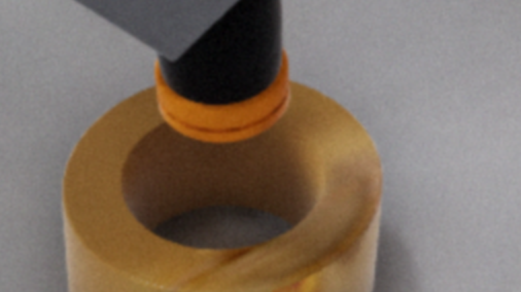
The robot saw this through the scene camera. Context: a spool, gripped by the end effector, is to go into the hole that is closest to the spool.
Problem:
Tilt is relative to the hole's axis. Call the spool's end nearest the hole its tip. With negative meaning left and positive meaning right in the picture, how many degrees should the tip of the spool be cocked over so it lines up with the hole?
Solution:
-3°

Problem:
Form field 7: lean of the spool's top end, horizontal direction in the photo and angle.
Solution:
Left, 3°

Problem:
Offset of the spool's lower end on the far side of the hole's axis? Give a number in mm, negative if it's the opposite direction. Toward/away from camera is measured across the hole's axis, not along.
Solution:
0.8

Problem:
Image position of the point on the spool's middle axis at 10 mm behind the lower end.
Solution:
(219, 42)

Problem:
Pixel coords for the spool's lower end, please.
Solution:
(224, 97)

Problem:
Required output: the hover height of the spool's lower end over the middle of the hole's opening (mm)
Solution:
14.1 mm

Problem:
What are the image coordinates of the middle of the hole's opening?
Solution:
(222, 176)

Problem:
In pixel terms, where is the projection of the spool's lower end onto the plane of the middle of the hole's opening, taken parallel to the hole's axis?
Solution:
(224, 172)
